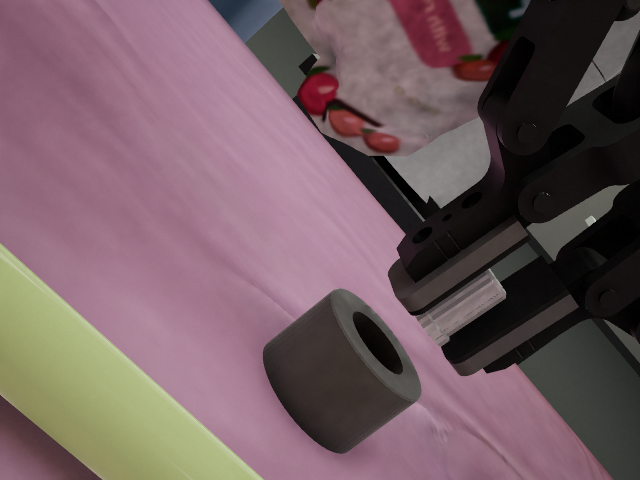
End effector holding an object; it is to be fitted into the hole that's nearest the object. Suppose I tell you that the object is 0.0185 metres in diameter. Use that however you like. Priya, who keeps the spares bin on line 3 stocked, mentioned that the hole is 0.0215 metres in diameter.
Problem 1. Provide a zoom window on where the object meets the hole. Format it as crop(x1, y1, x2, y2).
crop(310, 170, 540, 400)
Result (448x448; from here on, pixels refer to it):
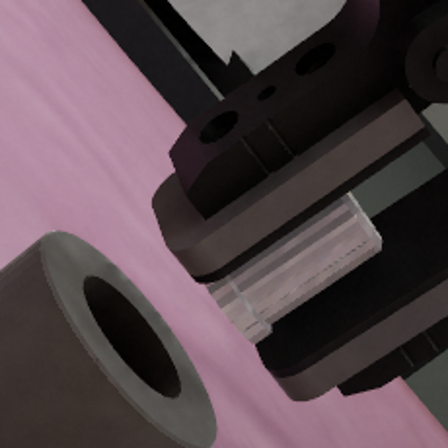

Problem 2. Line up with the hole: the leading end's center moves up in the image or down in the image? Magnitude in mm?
Up, 2.2 mm

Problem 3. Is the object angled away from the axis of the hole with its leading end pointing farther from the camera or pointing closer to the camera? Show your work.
If it were straight, the object would be seen about 76° from end-on
It's seen about 83° from end-on
Its back end leans 83 - 76 = 7° farther from the camera, so its leading end points closer to the camera
Answer: Closer

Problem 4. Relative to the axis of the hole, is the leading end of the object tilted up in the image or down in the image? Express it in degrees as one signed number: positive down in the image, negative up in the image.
-3

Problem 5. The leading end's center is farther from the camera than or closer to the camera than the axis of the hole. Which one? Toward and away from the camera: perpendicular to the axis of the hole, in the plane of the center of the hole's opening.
Farther

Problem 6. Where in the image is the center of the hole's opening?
(132, 336)

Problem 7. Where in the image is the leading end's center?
(217, 290)

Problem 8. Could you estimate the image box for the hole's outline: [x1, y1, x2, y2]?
[82, 275, 181, 398]

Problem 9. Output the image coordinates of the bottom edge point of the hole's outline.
(178, 397)

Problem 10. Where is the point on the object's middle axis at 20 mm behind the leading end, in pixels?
(333, 211)

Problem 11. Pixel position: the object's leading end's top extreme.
(180, 236)

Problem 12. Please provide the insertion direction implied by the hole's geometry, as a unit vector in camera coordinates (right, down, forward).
[-0.74, 0.61, 0.27]

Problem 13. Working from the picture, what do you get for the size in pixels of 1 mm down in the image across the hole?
7.0

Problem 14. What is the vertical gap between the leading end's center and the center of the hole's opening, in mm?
13.3 mm

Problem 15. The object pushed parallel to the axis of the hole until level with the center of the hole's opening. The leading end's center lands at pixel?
(147, 344)

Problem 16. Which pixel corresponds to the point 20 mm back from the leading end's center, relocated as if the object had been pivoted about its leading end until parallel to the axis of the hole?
(327, 206)

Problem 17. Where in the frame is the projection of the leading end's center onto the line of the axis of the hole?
(203, 281)
